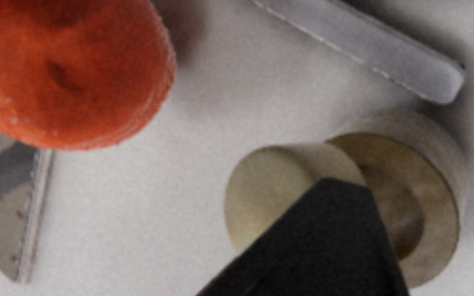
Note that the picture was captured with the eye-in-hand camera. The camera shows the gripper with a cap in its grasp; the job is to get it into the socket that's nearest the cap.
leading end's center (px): (315, 202)
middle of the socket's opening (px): (368, 215)
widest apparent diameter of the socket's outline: 111 px
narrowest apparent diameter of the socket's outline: 92 px
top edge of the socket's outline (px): (370, 165)
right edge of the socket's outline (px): (423, 227)
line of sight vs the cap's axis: 36.1 degrees
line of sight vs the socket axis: 32.0 degrees
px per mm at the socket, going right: 3.1
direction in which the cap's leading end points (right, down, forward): [0.57, -0.03, 0.82]
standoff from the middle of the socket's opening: 34 mm
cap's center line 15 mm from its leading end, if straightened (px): (287, 232)
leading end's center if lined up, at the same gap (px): (330, 276)
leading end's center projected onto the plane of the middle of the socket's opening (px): (358, 157)
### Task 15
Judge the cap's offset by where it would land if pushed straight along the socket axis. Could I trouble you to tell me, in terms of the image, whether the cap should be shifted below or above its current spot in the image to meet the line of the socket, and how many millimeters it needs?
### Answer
Below, 20 mm
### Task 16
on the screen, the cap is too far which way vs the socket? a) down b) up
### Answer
b
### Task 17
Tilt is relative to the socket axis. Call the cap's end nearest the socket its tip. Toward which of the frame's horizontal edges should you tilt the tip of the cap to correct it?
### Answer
Toward the top edge
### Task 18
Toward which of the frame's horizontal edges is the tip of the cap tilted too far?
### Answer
Toward the bottom edge
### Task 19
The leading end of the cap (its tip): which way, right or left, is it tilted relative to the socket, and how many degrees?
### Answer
Right, 11.4°
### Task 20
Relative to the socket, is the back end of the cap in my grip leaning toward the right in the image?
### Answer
No
